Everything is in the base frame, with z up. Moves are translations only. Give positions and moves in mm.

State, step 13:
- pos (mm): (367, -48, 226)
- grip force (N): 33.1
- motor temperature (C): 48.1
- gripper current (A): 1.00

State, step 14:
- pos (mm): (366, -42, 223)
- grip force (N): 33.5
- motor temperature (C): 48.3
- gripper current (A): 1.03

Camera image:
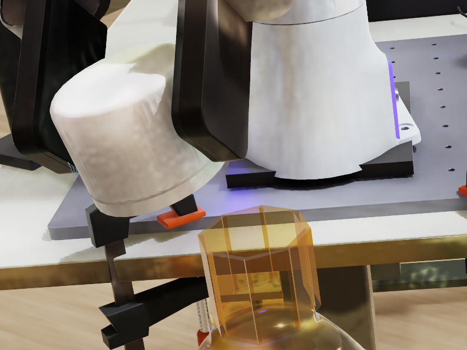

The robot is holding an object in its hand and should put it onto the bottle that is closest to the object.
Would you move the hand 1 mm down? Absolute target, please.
(366, -42, 222)
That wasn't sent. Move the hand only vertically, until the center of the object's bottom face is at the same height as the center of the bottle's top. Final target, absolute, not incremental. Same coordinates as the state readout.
(366, -42, 203)
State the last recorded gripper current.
1.03 A
